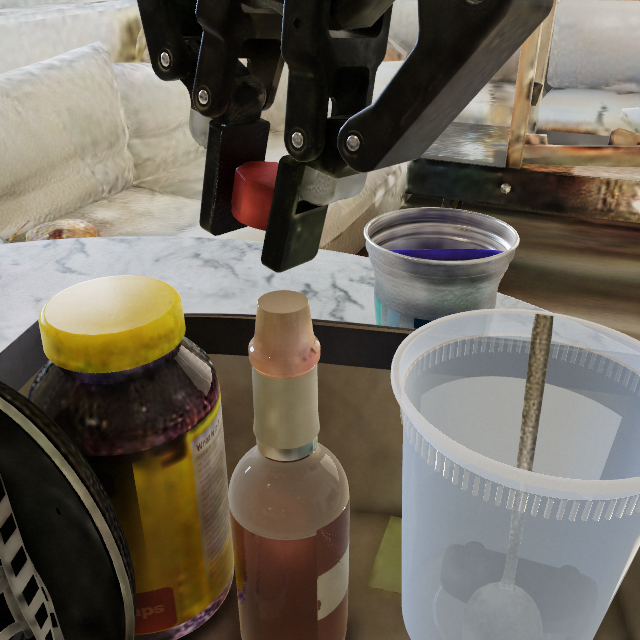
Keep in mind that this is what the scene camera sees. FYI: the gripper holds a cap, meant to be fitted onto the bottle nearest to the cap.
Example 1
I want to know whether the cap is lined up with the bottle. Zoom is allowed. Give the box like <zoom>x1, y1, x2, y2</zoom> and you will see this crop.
<zoom>120, 110, 370, 360</zoom>
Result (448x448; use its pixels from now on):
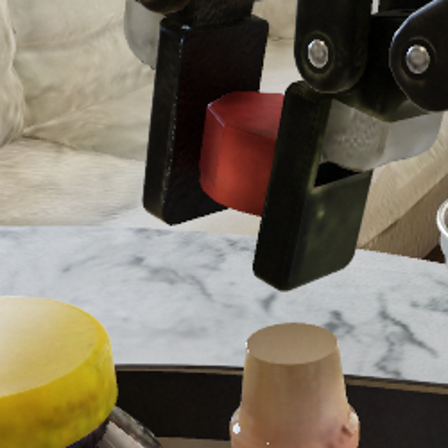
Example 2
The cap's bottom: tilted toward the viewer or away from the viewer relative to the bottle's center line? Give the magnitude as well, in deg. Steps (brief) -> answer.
If it were straight, the cap would be seen about 70° from end-on
It's seen about 66° from end-on
Its rear end leans 70 - 66 = 4° toward the viewer, so its bottom points away from the viewer
Final answer: 4° away
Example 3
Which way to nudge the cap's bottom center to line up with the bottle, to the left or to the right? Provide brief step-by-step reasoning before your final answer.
Bottom at (265, 189), bottle at (291, 342)
Gap along the axis ≈ 30.5 mm
Pushed straight on, it lands at (271, 335)
Its miss has a component of 20.4 px to the left
Scale that way ≈ 5.1 px/mm
Offset = 20.4 / 5.1 = 4.0 mm
Final answer: right
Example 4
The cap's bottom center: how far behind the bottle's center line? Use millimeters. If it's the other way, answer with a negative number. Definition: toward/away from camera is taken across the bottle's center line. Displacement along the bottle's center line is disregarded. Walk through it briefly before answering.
Bottom at (265, 189), bottle at (291, 342)
Gap along the axis ≈ 30.5 mm
Pushed straight on, it lands at (271, 335)
Its miss has a component of 7.5 px away from the viewer
Scale that way ≈ 2.32 px/mm
Offset = 7.5 / 2.32 = 3.2 mm
Final answer: +3.2
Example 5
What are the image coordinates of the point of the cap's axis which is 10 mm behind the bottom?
(273, 139)
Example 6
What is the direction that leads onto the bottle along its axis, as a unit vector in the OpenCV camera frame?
[0.00, 0.88, 0.48]
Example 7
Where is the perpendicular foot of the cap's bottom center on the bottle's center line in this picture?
(287, 195)
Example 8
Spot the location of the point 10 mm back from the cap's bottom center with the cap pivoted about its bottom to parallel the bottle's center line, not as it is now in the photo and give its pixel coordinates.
(263, 137)
